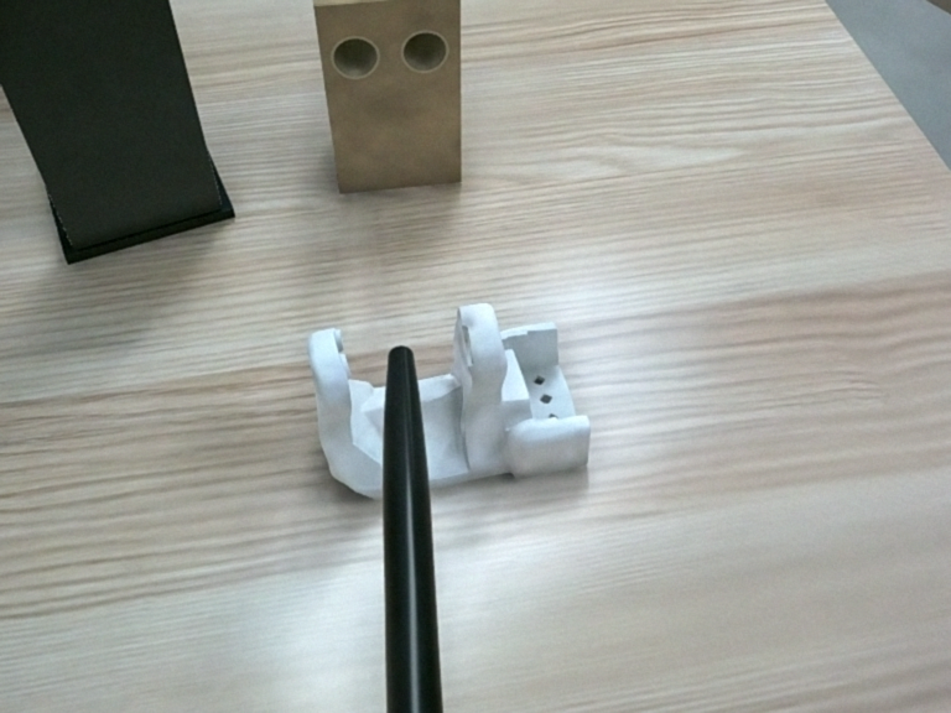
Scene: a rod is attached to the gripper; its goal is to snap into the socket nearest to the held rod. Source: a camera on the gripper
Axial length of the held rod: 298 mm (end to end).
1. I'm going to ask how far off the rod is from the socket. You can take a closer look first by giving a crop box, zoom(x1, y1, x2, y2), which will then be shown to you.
zoom(100, 0, 660, 560)
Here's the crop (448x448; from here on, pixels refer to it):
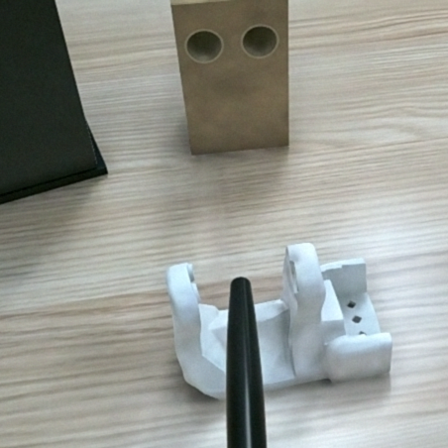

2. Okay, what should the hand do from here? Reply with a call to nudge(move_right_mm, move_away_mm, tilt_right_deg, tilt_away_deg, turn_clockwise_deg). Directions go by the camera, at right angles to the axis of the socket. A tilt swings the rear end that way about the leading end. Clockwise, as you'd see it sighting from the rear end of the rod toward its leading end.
nudge(-2.0, 0.0, 4, 7, 0)

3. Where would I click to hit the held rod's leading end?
(240, 281)

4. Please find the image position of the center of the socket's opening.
(204, 46)

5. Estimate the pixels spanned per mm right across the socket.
2.2

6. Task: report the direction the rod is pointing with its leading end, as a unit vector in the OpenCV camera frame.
[-0.08, -0.72, 0.69]

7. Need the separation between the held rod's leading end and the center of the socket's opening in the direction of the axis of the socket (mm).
135 mm

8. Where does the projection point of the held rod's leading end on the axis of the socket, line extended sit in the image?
(234, 281)

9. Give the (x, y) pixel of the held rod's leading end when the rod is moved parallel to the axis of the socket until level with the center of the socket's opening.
(208, 46)
